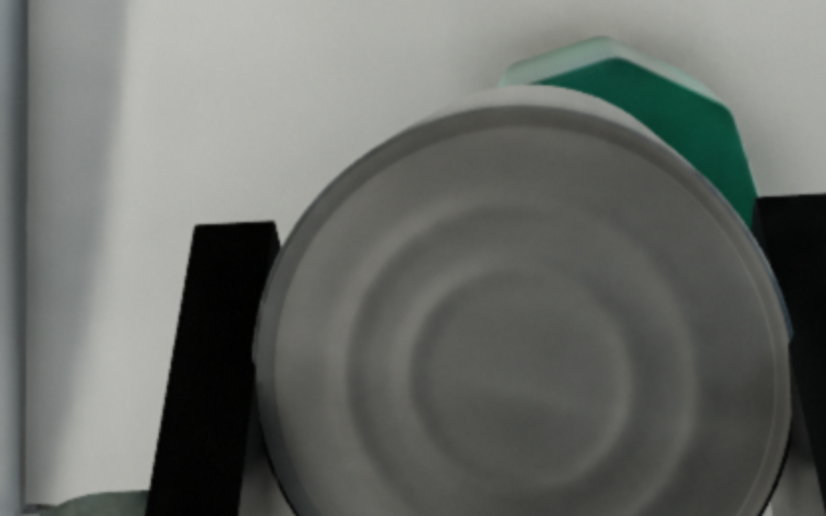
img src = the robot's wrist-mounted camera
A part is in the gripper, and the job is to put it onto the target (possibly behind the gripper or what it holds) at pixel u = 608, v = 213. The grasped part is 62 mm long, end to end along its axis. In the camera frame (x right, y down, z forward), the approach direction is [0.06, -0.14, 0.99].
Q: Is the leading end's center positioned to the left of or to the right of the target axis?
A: Left
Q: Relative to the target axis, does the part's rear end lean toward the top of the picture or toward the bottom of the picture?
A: Up
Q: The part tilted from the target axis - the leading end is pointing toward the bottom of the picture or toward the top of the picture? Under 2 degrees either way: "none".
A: Down
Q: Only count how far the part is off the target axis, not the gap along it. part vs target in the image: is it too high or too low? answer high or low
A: low
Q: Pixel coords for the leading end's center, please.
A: (530, 261)
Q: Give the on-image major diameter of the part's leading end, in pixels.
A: 355
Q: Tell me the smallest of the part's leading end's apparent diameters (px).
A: 348
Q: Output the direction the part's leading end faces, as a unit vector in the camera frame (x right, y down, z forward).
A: [0.07, -0.07, 1.00]
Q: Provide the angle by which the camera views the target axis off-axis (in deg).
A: 12
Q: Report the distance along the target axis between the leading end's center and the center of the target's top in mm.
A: Can't tell exactly from nearly end-on: roughly 2 to 22 mm. A side view would settle it.
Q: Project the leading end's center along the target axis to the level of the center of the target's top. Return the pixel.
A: (530, 235)
